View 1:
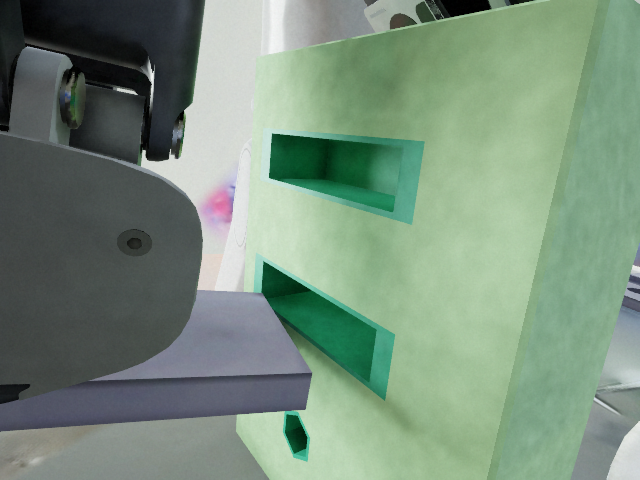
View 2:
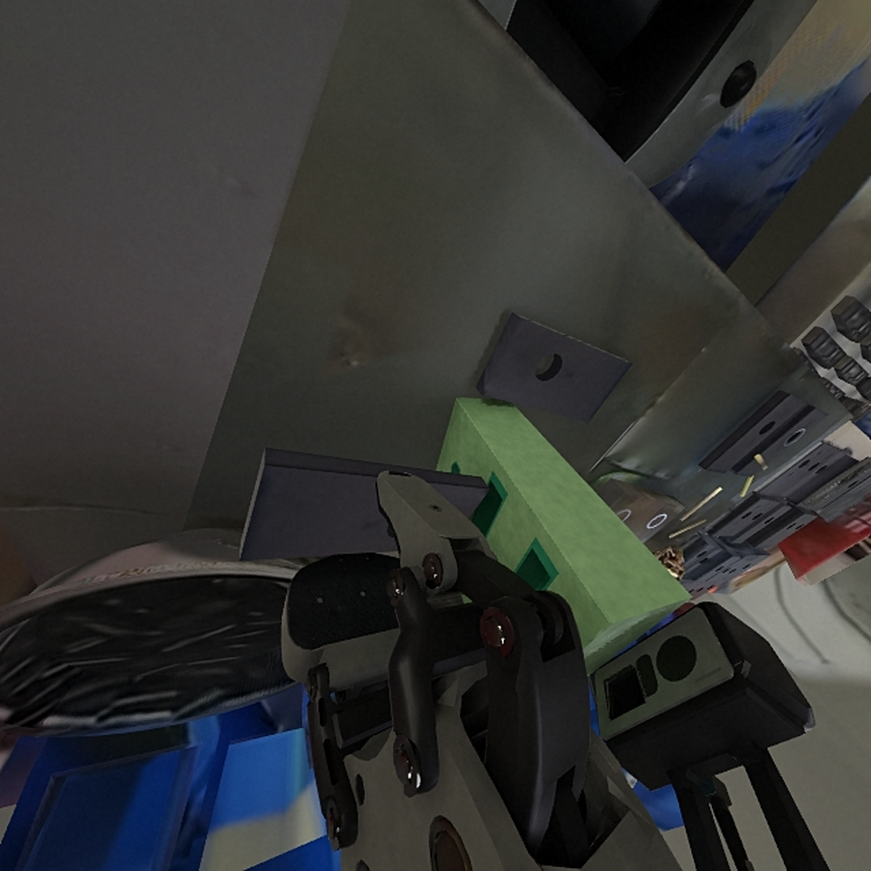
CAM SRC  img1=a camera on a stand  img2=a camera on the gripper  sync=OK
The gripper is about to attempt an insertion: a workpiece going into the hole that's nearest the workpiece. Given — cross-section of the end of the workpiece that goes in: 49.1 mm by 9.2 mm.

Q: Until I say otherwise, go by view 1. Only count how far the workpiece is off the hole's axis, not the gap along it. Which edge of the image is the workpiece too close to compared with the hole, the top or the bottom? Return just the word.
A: bottom
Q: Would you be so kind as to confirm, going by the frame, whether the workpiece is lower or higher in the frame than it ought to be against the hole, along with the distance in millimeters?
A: Lower, 6 mm
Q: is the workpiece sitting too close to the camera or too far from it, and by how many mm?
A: too far from the camera, 4 mm
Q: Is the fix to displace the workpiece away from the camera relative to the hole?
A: No
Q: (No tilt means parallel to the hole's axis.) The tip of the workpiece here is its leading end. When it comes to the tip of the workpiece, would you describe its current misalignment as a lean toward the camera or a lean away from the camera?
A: Toward
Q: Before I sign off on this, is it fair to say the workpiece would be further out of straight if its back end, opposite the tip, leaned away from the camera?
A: Yes
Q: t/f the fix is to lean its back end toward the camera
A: true
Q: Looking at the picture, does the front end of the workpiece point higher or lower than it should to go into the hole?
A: lower
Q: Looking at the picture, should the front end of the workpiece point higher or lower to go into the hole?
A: higher
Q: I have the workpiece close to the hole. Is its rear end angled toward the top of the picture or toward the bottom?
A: Top
